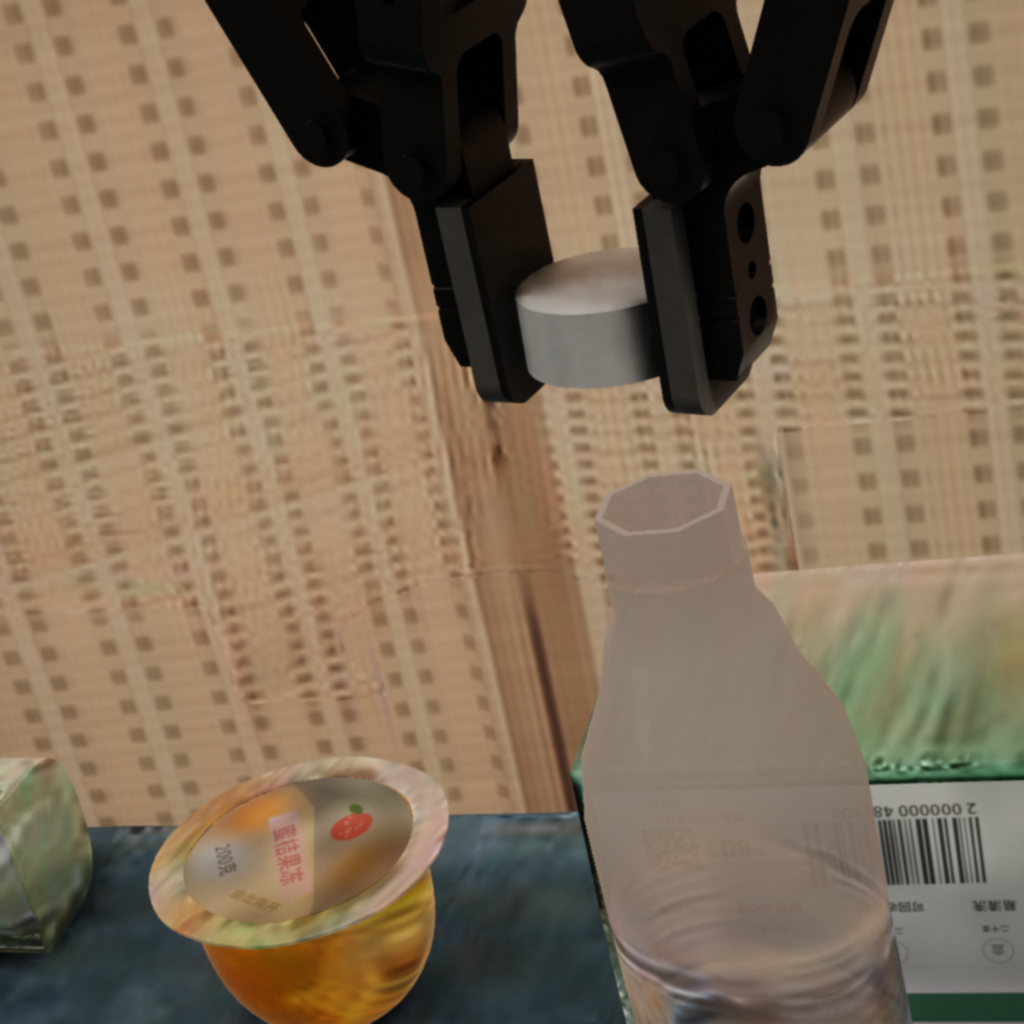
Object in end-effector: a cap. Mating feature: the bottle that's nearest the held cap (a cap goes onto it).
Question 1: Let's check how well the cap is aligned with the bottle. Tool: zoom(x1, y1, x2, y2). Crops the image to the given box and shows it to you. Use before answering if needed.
zoom(440, 230, 880, 670)
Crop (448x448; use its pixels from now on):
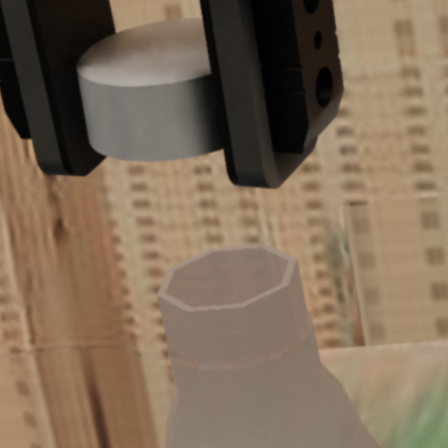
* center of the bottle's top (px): x=227, y=276
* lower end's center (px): x=178, y=125
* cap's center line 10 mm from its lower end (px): x=170, y=69
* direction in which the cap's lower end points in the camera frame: [0.16, 0.90, 0.41]

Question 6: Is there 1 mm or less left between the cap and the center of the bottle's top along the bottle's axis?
no
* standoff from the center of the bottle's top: 30 mm
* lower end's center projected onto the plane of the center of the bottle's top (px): x=211, y=282

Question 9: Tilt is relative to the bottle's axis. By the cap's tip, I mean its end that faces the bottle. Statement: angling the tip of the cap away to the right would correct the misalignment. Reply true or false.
true

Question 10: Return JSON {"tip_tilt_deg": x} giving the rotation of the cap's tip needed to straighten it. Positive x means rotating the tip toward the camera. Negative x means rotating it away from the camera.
{"tip_tilt_deg": -2}

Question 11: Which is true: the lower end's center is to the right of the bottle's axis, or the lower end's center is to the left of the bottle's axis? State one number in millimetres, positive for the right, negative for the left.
-3

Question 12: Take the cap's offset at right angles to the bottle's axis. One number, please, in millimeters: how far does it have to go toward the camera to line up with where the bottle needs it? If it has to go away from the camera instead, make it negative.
-1 mm

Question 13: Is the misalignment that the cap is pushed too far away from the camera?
No
